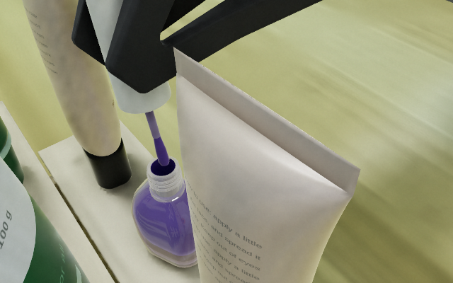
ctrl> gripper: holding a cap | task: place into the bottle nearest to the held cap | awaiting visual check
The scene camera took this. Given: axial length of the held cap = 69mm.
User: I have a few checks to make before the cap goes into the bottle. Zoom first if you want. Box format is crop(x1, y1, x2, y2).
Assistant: crop(100, 100, 220, 220)
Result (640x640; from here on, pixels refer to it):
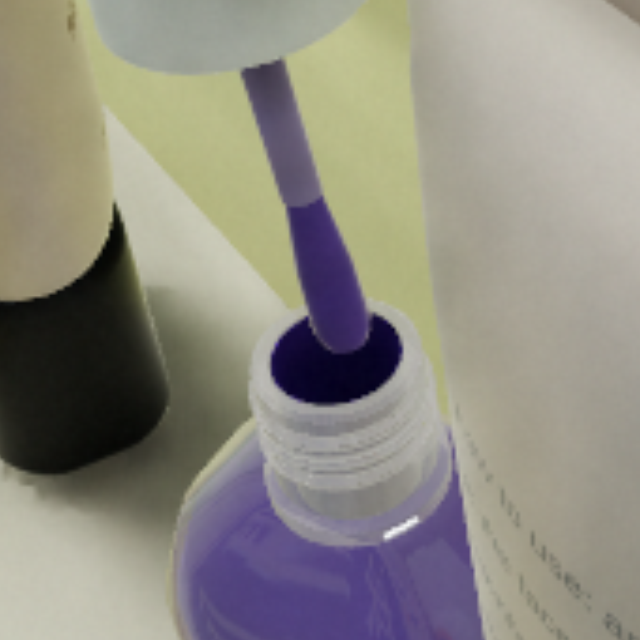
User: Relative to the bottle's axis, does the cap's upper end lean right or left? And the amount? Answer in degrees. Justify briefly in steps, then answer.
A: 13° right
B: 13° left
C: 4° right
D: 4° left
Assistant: Bottom at (347, 339)
20 mm back along its center line: (272, 99)
If it were straight, that would be at (302, 118)
The difference has a component of 25.4 px left
At about 16.39 px/mm, that's 25.4 / 16.39 = 1.5 mm
Its upper end leans asin(1.5 / 20) = 4° that way, so its bottom points right
Answer: D
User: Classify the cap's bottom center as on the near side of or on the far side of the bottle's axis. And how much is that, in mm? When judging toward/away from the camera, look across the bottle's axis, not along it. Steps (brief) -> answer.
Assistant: Bottom at (347, 339), bottle at (335, 354)
Gap along the axis ≈ 4.0 mm
Pushed straight in, it lands at (355, 379)
Its miss has a component of 28.1 px to the near side
Scale that way ≈ 10.54 px/mm
Offset = 28.1 / 10.54 = 2.7 mm
Answer: near side, 2.7 mm
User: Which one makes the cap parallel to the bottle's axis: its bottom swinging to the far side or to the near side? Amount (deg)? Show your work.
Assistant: If it were straight, the cap would be seen about 44° from end-on
It's seen about 52° from end-on
Its upper end leans 52 - 44 = 8° to the far side, so its bottom points to the near side
Answer: far side, 8°
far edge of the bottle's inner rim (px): (326, 309)
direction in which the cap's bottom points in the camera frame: [0.14, 0.78, 0.61]
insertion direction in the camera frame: [0.03, 0.72, 0.70]
